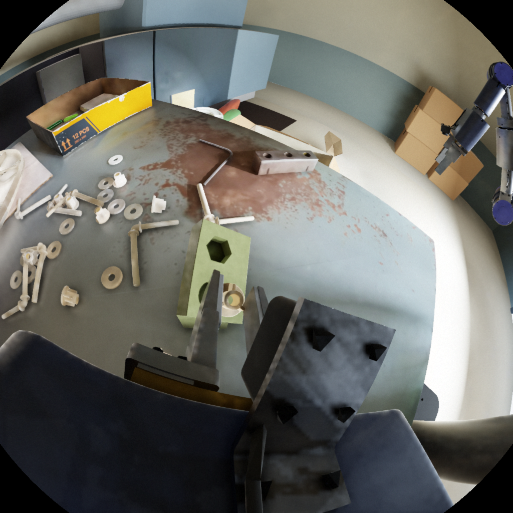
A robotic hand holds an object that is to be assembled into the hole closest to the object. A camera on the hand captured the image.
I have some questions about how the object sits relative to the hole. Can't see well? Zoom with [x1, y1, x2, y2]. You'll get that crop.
[190, 230, 290, 330]
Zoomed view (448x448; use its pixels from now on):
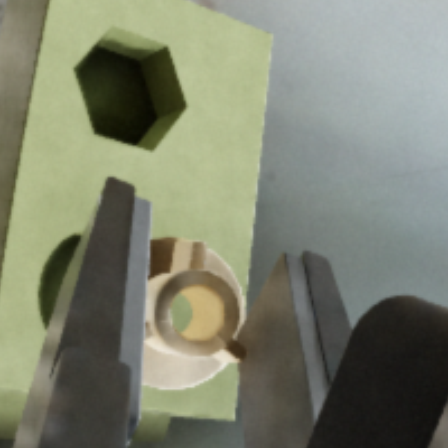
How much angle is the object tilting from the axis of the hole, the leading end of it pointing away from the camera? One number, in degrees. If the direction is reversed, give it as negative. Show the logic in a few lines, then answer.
Leading end at [168, 313]
10 mm back along its center line: [183, 313]
If it were straight, that would be at [203, 310]
The difference has a component of 18.5 px closer to the camera
At about 5.64 px/mm, that's 18.5 / 5.64 = 3.3 mm
Its back end leans asin(3.3 / 10) = 19° that way, so its leading end points farther from the camera
Answer: 19
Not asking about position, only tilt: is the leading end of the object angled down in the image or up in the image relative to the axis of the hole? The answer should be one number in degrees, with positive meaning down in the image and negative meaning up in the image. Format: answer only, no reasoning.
-1
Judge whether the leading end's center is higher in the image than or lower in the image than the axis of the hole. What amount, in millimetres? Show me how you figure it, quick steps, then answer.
Leading end at [168, 313], hole at [102, 298]
Gap along the axis ≈ 21.4 mm
Pushed straight in, it lands at [105, 318]
Its miss has a component of 20.3 px down in the image
Scale that way ≈ 5.68 px/mm
Offset = 20.3 / 5.68 = 3.6 mm
Answer: 3.6 mm lower
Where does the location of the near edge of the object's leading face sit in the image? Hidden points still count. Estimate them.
[93, 320]
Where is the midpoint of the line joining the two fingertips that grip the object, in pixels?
[195, 271]
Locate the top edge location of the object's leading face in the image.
[160, 238]
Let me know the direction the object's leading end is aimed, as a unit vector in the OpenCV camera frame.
[-0.34, 0.19, 0.92]
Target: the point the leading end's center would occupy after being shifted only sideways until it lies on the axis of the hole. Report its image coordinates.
[165, 290]
